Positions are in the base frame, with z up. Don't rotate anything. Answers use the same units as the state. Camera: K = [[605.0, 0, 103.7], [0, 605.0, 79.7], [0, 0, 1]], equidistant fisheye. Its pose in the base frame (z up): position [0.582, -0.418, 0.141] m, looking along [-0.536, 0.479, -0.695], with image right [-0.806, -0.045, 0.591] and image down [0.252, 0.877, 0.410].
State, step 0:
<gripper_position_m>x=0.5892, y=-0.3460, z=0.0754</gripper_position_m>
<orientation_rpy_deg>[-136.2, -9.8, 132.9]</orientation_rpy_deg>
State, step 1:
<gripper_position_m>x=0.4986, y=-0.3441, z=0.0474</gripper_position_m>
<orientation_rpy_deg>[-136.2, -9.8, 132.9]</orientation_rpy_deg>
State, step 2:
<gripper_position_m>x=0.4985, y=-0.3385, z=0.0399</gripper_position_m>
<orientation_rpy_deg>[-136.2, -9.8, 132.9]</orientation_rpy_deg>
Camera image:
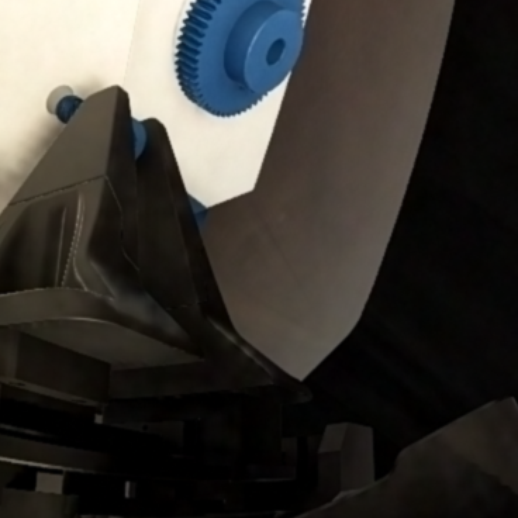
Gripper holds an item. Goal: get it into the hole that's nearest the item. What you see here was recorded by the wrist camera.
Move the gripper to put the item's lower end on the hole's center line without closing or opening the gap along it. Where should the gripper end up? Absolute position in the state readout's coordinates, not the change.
x=0.5005, y=-0.3412, z=0.0399
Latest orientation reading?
[-136.2, -9.8, 132.9]
